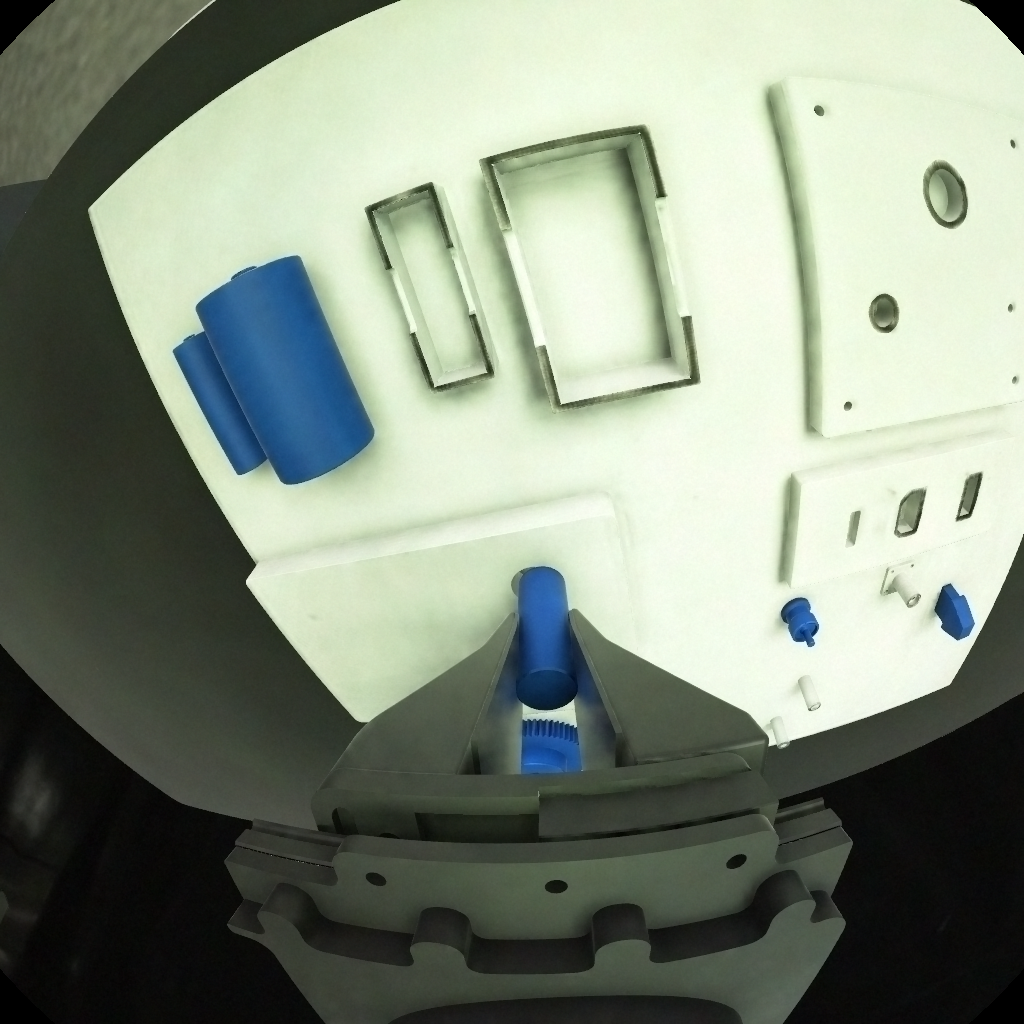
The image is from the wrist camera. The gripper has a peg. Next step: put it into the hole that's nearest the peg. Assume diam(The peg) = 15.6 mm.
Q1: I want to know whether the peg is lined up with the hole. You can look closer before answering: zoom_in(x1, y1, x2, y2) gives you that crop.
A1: zoom_in(420, 490, 680, 750)
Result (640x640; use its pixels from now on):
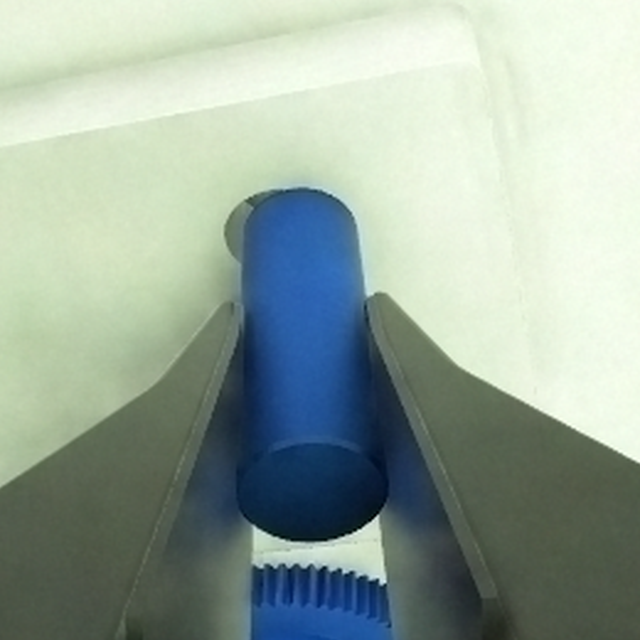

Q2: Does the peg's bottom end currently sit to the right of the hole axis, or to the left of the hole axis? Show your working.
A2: Leading end at (300, 235), hole at (286, 236)
Gap along the axis ≈ 4.2 mm
Pushed straight in, it lands at (301, 215)
Its miss has a component of 14.1 px to the right
Scale that way ≈ 7.17 px/mm
Offset = 14.1 / 7.17 = 2.0 mm
=> Right

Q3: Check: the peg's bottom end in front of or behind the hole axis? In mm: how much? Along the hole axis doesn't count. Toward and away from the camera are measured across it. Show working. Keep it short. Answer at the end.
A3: Leading end at (300, 235), hole at (286, 236)
Gap along the axis ≈ 4.2 mm
Pushed straight in, it lands at (301, 215)
Its miss has a component of 21.9 px toward the viewer
Scale that way ≈ 5.28 px/mm
Offset = 21.9 / 5.28 = 4.1 mm
=> 4.1 mm in front

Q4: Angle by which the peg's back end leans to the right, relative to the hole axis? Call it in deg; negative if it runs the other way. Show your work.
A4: Leading end at (300, 235)
30 mm back along its center line: (306, 376)
If it were straight, that would be at (294, 408)
The difference has a component of 10.6 px to the right
At about 8.67 px/mm, that's 10.6 / 8.67 = 1.2 mm
Its back end leans asin(1.2 / 30) = 2° that way, so its leading end points to the left
=> 2

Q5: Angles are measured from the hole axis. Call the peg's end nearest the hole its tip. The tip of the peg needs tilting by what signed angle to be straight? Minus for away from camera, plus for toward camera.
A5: +10°

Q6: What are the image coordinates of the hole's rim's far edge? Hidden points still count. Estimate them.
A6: (284, 280)

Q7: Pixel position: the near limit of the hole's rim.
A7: (287, 189)

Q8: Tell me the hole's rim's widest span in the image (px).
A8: 123

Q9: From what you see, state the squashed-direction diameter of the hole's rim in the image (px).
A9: 89

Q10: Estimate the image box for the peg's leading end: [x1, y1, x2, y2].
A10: [242, 185, 357, 282]

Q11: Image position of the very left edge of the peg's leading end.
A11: (242, 234)

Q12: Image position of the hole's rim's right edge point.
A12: (347, 238)

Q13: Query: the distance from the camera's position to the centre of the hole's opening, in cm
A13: 16.4 cm

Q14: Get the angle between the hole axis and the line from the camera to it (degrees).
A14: 43

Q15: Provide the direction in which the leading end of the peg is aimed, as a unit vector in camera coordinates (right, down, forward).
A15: [0.03, -0.40, 0.92]

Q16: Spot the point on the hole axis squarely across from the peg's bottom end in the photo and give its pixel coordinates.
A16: (285, 257)
